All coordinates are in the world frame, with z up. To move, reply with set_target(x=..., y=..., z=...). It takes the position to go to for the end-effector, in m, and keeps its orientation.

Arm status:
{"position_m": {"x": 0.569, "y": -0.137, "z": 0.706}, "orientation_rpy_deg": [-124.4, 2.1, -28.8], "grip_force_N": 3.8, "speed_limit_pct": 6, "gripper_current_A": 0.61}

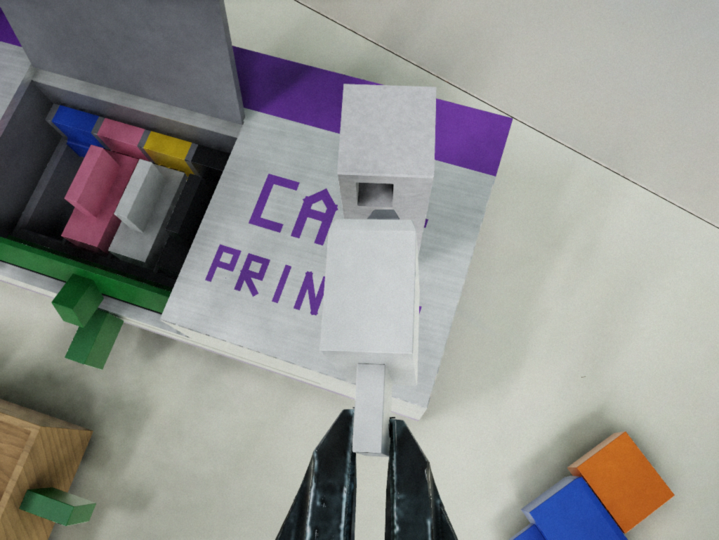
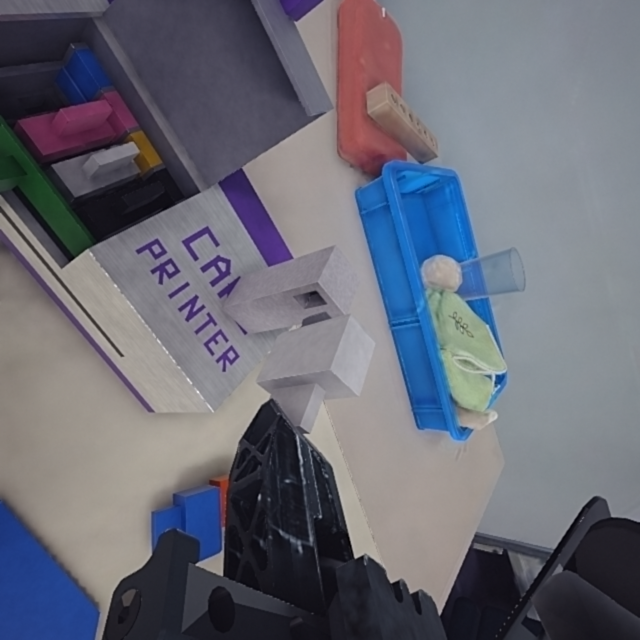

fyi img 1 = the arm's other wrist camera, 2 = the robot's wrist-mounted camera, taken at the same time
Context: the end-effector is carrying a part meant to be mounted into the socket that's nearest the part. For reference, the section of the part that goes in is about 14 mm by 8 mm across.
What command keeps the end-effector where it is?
set_target(x=0.569, y=-0.137, z=0.706)

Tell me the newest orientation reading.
[-124.4, 2.1, -28.8]
